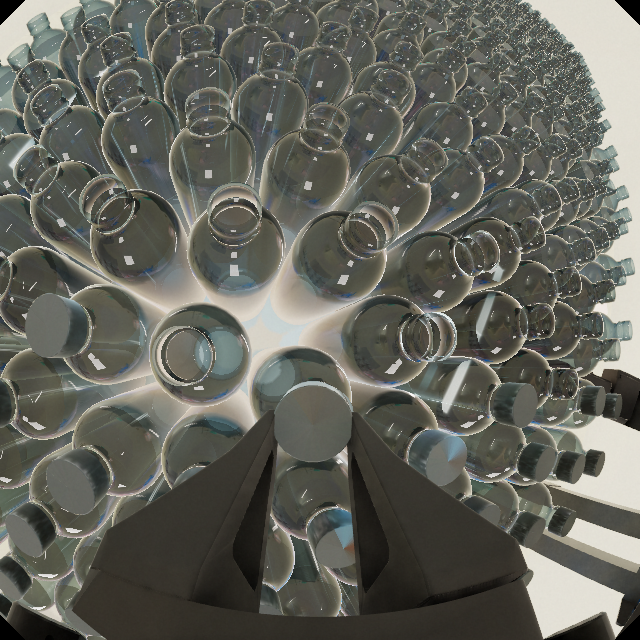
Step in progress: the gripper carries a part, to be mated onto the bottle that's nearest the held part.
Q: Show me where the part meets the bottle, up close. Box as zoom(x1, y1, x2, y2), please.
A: zoom(220, 320, 380, 480)
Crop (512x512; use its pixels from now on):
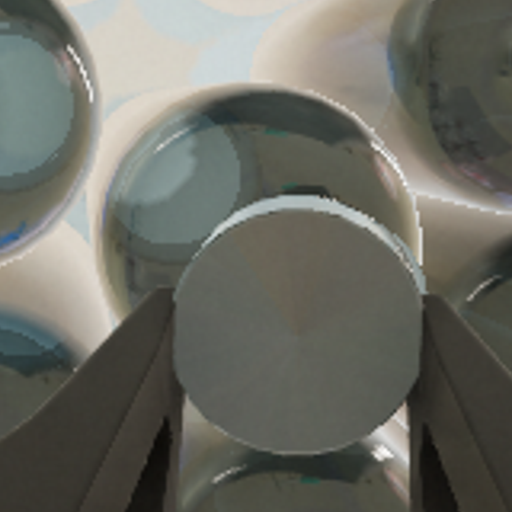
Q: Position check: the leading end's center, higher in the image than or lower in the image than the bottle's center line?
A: higher
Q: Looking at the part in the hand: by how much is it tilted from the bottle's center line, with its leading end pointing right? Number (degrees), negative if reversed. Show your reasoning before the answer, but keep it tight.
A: Leading end at (298, 305)
10 mm back along its center line: (297, 323)
If it were straight, that would be at (318, 323)
The difference has a component of 19.9 px left
At about 8.55 px/mm, that's 19.9 / 8.55 = 2.3 mm
Its tail end leans asin(2.3 / 10) = 13° that way, so its leading end points right
=> 13
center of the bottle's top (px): (341, 307)
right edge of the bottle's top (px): (428, 301)
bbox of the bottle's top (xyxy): [251, 216, 428, 394]
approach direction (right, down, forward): [-0.25, 0.10, 0.96]
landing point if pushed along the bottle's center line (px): (287, 296)
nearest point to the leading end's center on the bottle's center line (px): (354, 317)
